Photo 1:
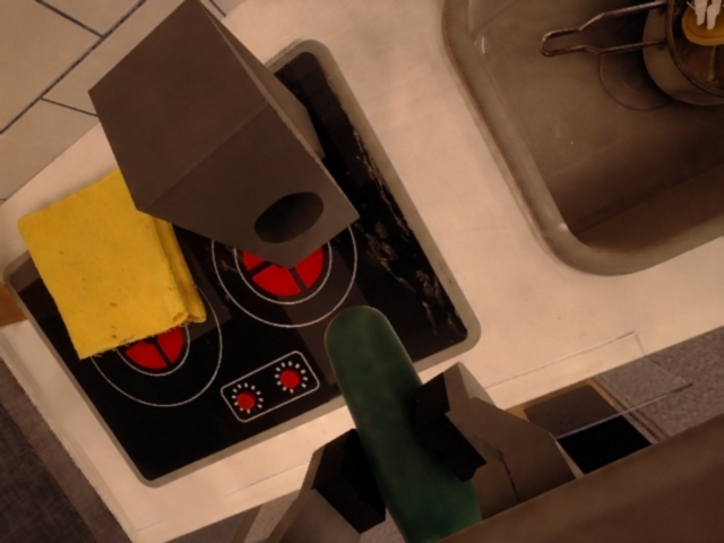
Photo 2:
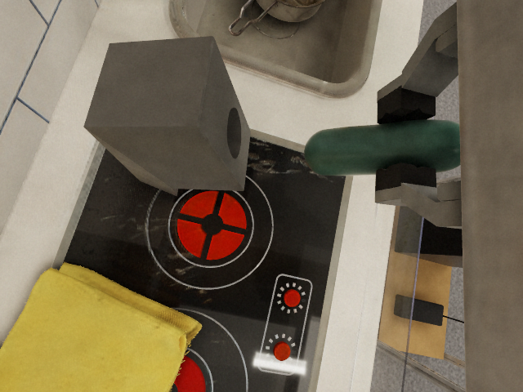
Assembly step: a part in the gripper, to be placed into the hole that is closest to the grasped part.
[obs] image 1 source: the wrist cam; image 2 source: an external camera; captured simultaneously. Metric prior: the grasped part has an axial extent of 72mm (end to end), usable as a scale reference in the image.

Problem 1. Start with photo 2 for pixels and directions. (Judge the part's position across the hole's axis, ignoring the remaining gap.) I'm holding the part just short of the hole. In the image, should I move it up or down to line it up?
up
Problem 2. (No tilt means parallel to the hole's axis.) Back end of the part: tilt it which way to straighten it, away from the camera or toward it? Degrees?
Away from the camera, 13°
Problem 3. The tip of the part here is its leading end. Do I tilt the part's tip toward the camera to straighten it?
Yes.
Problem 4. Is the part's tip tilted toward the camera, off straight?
No.
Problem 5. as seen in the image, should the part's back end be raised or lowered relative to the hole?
it should be lowered.
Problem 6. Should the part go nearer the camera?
Yes
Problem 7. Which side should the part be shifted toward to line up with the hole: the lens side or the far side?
the lens side
